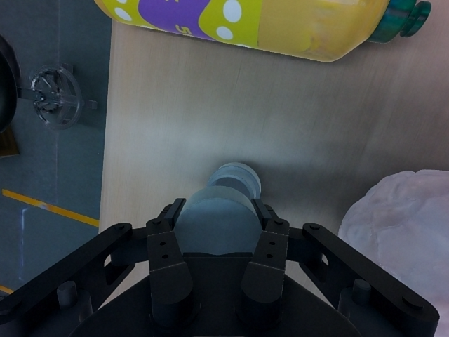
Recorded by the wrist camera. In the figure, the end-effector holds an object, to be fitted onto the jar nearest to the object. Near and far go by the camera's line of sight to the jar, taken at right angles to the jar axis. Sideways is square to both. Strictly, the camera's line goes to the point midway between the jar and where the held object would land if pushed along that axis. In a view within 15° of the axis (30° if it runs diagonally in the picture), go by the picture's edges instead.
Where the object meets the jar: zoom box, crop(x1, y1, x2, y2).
crop(150, 160, 280, 290)
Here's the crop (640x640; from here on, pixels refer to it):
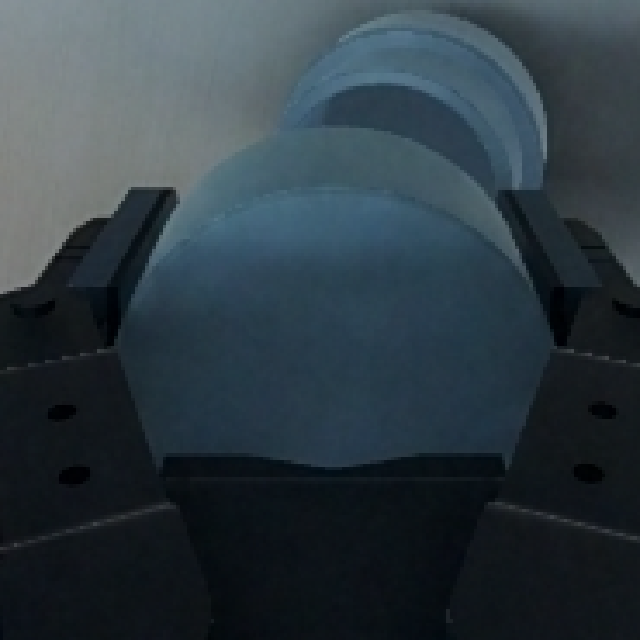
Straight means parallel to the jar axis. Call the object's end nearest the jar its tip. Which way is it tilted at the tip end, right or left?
left
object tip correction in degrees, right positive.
13
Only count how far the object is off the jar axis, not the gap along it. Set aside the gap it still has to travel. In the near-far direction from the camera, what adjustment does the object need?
Move it nearer the camera.
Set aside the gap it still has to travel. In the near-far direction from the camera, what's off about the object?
It's too far from the camera.
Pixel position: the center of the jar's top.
[385, 192]
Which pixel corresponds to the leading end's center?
[336, 306]
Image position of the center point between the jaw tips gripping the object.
[337, 252]
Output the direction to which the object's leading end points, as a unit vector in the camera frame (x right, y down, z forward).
[-0.02, -0.21, 0.98]
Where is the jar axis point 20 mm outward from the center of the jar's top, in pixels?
[359, 236]
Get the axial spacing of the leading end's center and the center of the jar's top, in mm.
32 mm
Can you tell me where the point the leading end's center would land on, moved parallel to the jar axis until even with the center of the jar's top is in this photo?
[383, 223]
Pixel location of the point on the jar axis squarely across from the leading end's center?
[339, 269]
